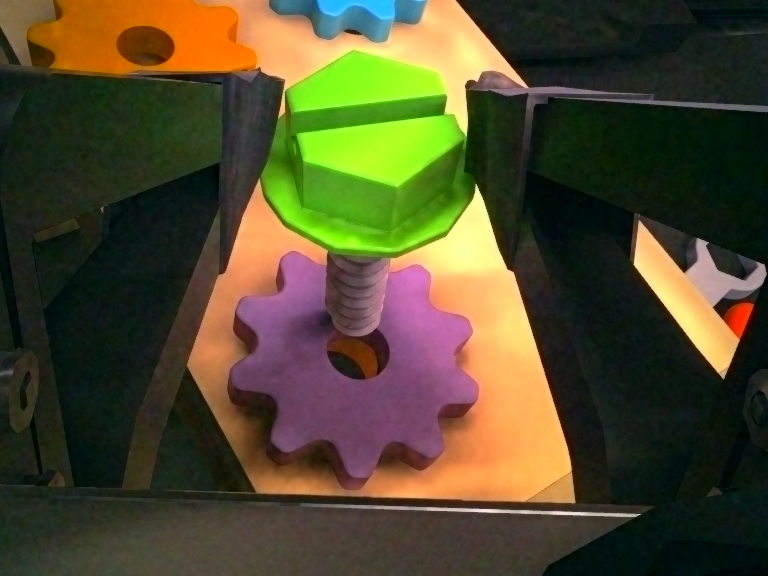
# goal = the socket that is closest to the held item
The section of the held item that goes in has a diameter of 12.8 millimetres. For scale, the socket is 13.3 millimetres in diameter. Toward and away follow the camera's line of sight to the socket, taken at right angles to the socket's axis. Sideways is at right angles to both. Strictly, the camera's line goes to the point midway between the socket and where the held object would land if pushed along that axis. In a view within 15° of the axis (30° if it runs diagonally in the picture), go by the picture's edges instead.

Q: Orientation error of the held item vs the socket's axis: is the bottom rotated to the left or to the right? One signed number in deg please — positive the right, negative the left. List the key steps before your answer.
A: Bottom at (355, 314)
50 mm back along its center line: (373, 157)
If it were straight, that would be at (417, 166)
The difference has a component of 43.9 px to the left
At about 6.38 px/mm, that's 43.9 / 6.38 = 6.9 mm
Its tail end leans asin(6.9 / 50) = 8° that way, so its bottom points to the right
So: 8

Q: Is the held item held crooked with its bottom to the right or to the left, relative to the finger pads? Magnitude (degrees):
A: left, 1°

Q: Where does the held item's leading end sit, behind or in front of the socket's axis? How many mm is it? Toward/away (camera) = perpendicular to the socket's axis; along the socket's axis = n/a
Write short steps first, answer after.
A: Bottom at (355, 314), socket at (358, 349)
Gap along the axis ≈ 2.2 mm
Pushed straight in, it lands at (353, 319)
Its miss has a component of 25.8 px away from the viewer
Scale that way ≈ 4.16 px/mm
Offset = 25.8 / 4.16 = 6.2 mm
So: behind, 6.2 mm

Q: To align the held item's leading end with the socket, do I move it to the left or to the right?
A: right

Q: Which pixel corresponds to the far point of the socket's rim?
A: (369, 324)

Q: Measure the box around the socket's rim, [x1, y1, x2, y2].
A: [327, 321, 389, 379]

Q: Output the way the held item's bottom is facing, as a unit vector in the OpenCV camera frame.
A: [-0.09, 0.52, 0.85]

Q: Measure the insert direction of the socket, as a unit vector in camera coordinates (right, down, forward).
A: [-0.23, 0.49, 0.84]
